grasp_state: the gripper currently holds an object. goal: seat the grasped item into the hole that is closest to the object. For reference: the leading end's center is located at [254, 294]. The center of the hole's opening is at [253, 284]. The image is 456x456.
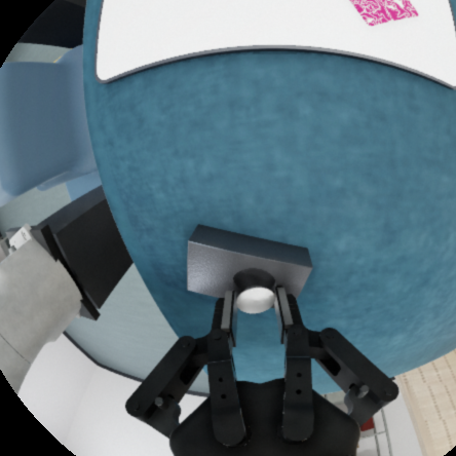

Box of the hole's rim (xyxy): [232, 268, 275, 299]
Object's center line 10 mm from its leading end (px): [256, 304]
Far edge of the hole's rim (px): [252, 298]
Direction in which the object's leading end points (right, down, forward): [-0.15, -0.45, 0.88]
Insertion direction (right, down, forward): [0.04, -0.45, 0.89]
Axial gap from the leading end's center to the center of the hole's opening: 4.8 mm
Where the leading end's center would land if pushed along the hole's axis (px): [255, 289]
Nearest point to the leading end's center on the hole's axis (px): [253, 289]

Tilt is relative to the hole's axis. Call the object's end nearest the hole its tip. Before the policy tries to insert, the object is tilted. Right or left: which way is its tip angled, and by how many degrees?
Left, 11 degrees

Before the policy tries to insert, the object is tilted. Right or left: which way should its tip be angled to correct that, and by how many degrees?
Right, 11 degrees

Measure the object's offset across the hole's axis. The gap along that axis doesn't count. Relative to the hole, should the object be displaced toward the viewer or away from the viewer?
Toward the viewer

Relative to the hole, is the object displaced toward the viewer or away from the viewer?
Away from the viewer
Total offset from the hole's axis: 5.2 mm
